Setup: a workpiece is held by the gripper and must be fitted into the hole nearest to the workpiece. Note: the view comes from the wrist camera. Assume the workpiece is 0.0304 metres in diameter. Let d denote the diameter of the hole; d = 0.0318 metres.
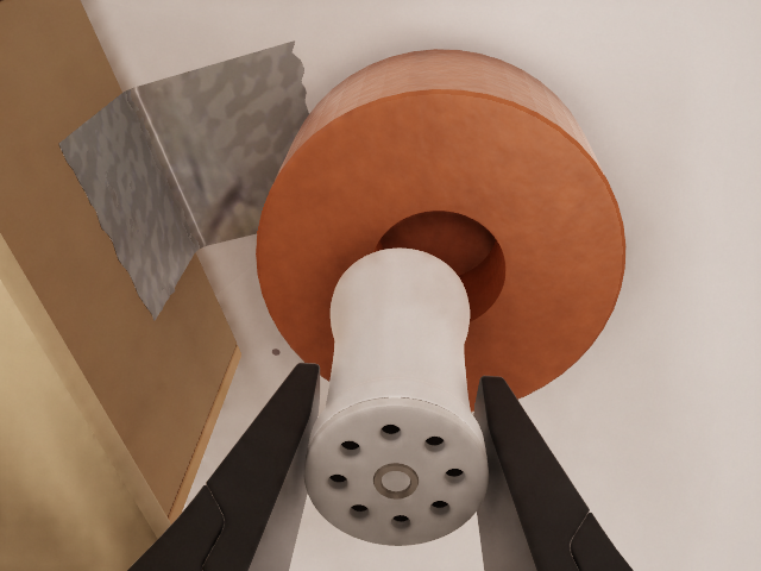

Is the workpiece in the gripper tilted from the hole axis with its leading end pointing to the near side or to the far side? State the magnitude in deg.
far side, 2°
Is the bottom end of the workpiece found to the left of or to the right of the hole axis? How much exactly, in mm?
left, 8 mm
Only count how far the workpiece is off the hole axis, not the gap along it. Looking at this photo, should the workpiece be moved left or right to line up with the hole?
It should be moved right.
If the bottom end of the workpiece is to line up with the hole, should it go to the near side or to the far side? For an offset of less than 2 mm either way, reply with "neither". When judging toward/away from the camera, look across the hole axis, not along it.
neither
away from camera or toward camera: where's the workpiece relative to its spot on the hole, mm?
away from camera, 2 mm
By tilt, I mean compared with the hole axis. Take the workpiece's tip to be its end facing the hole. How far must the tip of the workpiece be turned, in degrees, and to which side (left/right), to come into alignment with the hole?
2 degrees, right
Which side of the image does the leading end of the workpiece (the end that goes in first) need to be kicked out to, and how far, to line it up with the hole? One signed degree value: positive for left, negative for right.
-2°
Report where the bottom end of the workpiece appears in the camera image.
[400, 306]
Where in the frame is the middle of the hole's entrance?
[437, 272]
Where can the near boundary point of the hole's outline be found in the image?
[440, 210]
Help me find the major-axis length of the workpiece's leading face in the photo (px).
136 px
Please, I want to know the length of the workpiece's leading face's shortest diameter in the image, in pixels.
118 px
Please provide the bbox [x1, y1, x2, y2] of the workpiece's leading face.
[332, 245, 467, 363]
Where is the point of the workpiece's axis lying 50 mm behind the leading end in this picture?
[396, 457]
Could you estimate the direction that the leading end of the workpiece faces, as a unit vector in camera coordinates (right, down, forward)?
[0.03, -0.47, 0.88]
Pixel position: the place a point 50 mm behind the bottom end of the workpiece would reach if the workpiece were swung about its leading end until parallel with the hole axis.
[387, 465]
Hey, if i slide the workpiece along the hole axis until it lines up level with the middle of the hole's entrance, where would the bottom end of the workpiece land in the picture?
[402, 277]
